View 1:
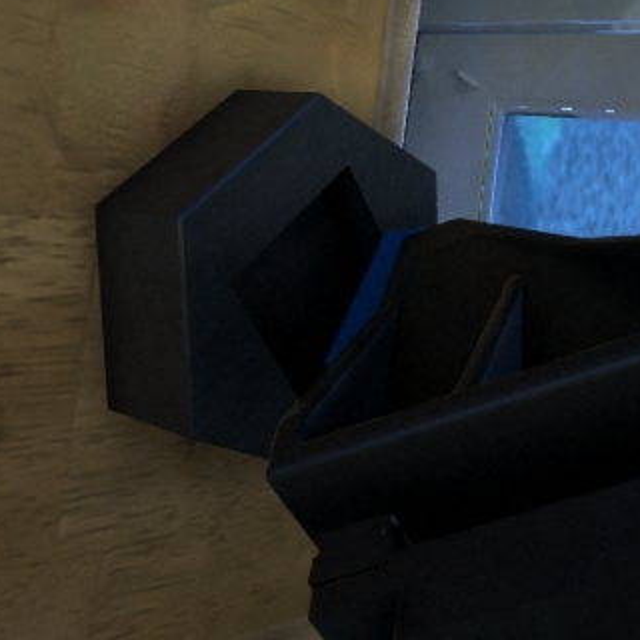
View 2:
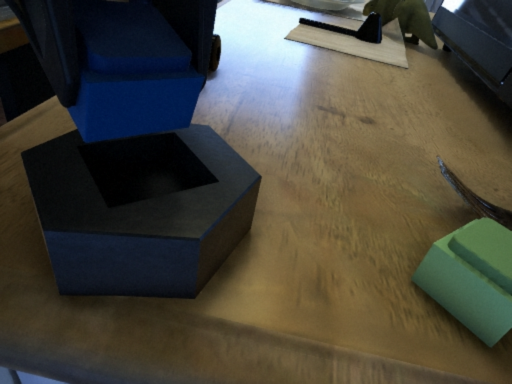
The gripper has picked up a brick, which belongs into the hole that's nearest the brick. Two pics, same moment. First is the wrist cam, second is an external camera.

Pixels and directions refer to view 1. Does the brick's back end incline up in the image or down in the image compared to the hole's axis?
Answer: Up

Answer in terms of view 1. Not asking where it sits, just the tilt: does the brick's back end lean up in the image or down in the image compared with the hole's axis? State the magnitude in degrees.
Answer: 15° up

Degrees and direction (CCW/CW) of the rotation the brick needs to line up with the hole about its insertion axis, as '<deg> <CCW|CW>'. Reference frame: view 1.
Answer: 5 CW

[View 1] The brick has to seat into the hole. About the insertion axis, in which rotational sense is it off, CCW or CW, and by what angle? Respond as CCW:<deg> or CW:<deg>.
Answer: CCW:5

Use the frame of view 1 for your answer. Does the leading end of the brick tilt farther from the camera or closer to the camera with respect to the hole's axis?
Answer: Closer
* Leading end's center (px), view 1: [395, 351]
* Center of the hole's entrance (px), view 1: [329, 290]
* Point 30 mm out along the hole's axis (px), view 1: [441, 312]
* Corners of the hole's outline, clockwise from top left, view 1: [228, 282], [348, 164], [412, 296], [309, 417]
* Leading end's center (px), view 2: [120, 99]
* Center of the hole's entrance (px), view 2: [147, 163]
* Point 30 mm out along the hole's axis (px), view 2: [145, 77]
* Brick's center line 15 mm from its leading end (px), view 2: [125, 57]
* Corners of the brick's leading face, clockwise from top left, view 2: [45, 69], [147, 66], [189, 127], [83, 143]
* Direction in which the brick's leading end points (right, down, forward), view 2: [-0.36, 0.62, 0.70]
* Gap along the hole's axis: 21 mm
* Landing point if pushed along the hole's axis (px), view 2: [123, 156]
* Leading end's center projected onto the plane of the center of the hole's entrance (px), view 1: [319, 333]
